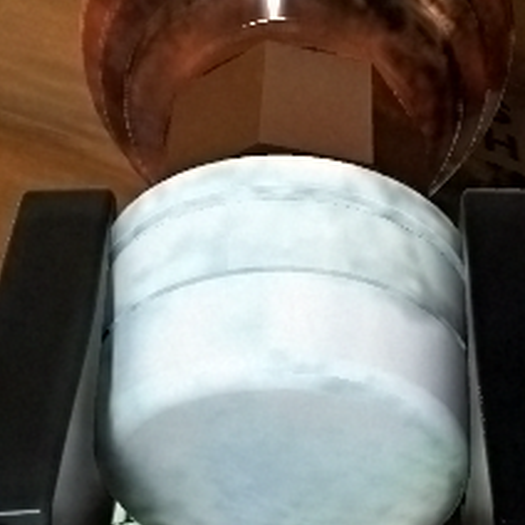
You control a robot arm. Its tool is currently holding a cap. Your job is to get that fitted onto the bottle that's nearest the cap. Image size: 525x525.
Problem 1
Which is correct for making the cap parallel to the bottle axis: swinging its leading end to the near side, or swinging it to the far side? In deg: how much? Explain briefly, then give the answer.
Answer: Leading end at (288, 275)
20 mm back along its center line: (281, 491)
If it were straight, that would be at (279, 449)
The difference has a component of 46.3 px to the far side
At about 10.53 px/mm, that's 46.3 / 10.53 = 4.4 mm
Its rear end leans asin(4.4 / 20) = 13° that way, so its leading end points to the near side
Answer: far side, 13°

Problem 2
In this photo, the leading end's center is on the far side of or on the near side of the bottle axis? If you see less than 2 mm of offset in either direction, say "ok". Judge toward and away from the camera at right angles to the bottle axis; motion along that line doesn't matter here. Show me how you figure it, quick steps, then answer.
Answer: Leading end at (288, 275), bottle at (286, 263)
Gap along the axis ≈ 6.9 mm
Pushed straight on, it lands at (290, 224)
Its miss has a component of 39.4 px to the near side
Scale that way ≈ 9.74 px/mm
Offset = 39.4 / 9.74 = 4.0 mm
Answer: near side
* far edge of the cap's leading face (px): (282, 389)
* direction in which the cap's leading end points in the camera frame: [-0.02, -0.69, 0.73]
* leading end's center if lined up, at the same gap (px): (283, 315)
